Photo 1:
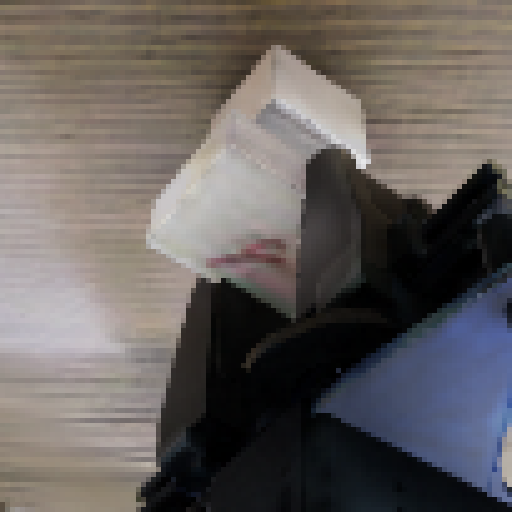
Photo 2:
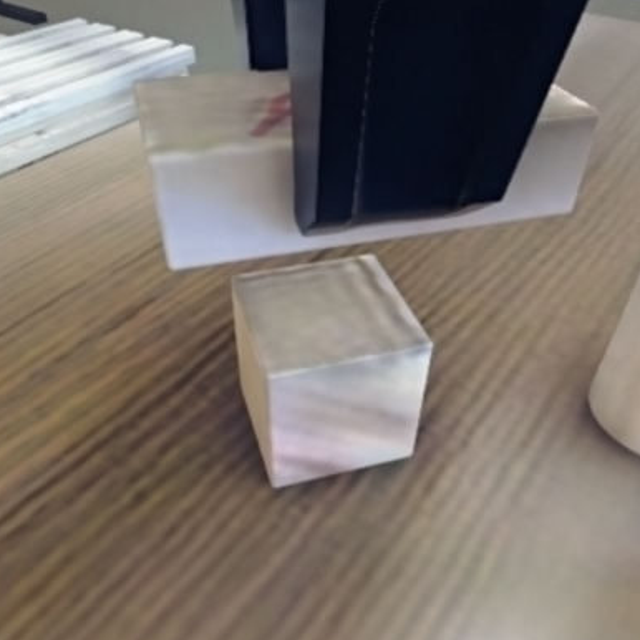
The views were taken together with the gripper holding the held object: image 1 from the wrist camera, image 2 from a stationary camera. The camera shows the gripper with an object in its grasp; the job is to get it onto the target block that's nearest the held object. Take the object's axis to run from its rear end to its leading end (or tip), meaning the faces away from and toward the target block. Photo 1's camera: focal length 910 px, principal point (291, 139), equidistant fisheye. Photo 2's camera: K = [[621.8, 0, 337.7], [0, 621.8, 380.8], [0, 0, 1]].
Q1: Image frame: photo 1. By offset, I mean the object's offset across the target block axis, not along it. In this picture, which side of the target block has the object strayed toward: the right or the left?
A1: It has strayed toward the right.

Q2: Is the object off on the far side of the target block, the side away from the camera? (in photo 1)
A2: Yes

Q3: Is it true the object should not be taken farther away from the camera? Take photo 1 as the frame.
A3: Yes
